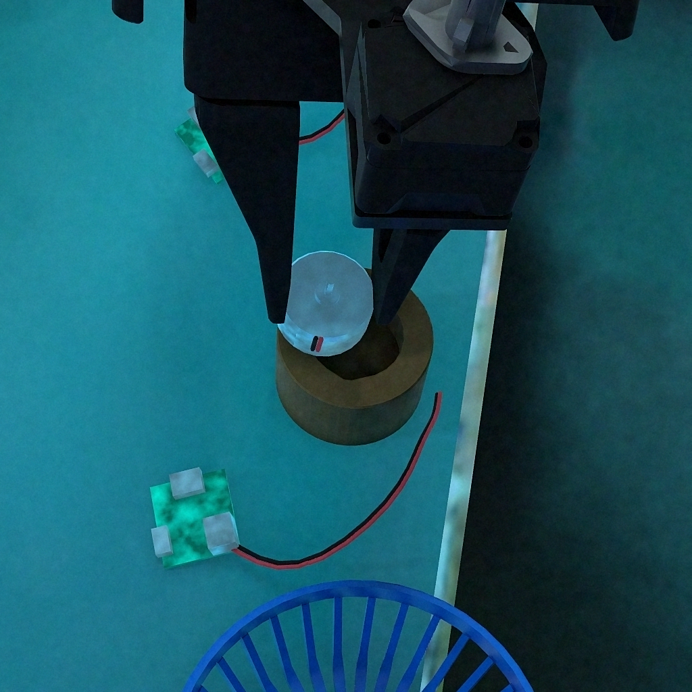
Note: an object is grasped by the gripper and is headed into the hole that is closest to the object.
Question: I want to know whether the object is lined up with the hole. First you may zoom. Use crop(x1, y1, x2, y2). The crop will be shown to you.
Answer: crop(210, 240, 480, 510)
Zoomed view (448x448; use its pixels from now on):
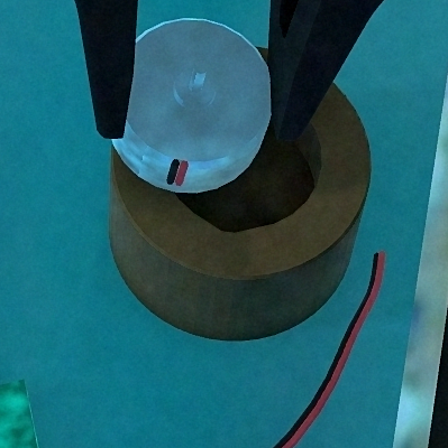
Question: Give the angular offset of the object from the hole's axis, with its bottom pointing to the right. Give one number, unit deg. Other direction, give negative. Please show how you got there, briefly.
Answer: Bottom at (186,118)
20 mm back along its center line: (200,69)
If it were straight, that would be at (192,57)
The difference has a component of 9.6 px to the right
At about 6.93 px/mm, that's 9.6 / 6.93 = 1.4 mm
Its back end leans asin(1.4 / 20) = 4° that way, so its bottom points to the left
Answer: -4
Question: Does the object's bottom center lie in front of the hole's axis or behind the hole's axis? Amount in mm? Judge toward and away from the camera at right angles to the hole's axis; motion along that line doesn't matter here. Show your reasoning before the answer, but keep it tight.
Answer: Bottom at (186,118), hole at (241,158)
Gap along the axis ≈ 6.2 mm
Pushed straight in, it lands at (184,136)
Its miss has a component of 14.3 px away from the viewer
Scale that way ≈ 5.82 px/mm
Offset = 14.3 / 5.82 = 2.5 mm
Answer: 2.5 mm behind
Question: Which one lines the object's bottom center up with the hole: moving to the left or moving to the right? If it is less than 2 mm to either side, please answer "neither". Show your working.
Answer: Bottom at (186,118), hole at (241,158)
Gap along the axis ≈ 6.2 mm
Pushed straight in, it lands at (184,136)
Its miss has a component of 59.0 px to the left
Scale that way ≈ 6.5 px/mm
Offset = 59.0 / 6.5 = 9.1 mm
Answer: Right
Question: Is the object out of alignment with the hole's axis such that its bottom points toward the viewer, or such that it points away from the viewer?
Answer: Away
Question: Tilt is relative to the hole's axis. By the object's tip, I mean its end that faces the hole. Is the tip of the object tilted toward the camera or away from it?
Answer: away
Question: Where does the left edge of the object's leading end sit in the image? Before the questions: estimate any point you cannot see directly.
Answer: (108,107)
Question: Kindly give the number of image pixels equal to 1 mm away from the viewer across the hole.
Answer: 5.8
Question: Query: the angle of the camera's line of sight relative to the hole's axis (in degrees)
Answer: 26
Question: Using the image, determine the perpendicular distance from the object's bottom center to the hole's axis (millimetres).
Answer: 9.4
